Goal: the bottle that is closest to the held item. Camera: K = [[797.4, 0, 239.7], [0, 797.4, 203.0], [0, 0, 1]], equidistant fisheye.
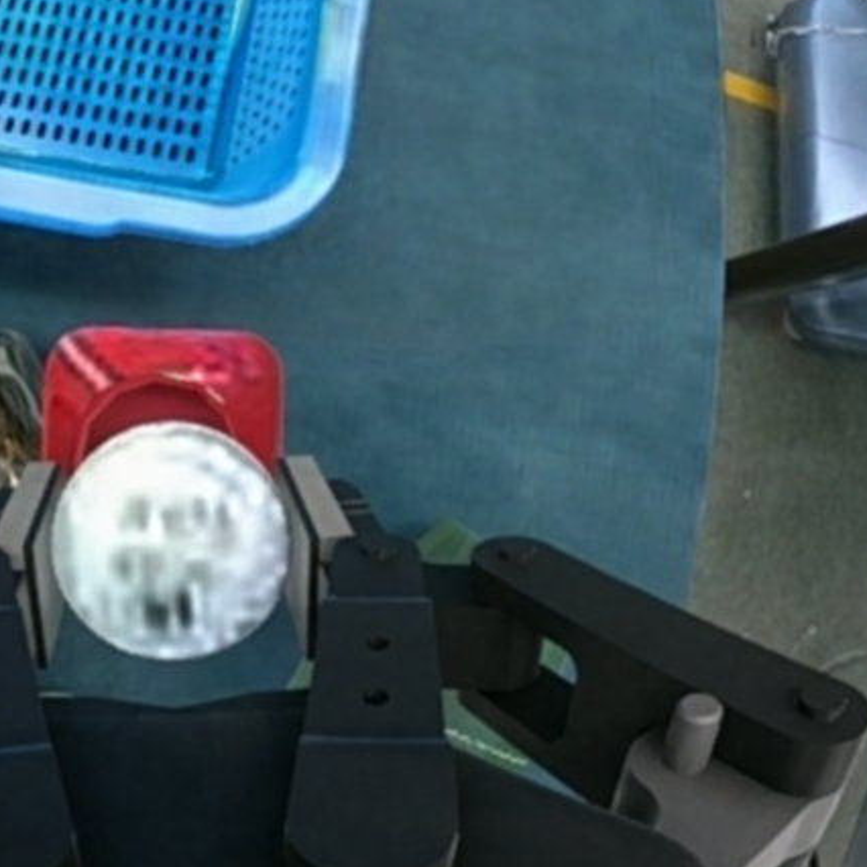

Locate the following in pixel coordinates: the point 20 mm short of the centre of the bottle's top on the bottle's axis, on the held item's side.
[153, 473]
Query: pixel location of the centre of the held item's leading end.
[172, 530]
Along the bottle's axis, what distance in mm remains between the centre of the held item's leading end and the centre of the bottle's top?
Unclear from nearly end-on: probably 0 to 13 mm. A look from the side would help.
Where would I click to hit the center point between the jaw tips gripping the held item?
[171, 520]
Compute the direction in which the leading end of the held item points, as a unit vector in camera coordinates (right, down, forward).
[-0.07, 0.22, 0.97]
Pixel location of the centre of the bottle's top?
[157, 462]
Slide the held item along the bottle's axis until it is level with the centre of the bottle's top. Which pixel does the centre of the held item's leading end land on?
[173, 526]
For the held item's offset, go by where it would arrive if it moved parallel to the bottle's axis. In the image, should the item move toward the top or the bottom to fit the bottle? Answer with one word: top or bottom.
top
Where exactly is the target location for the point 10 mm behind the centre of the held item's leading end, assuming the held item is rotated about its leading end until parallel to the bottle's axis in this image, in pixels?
[172, 540]
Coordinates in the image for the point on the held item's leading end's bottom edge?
[173, 634]
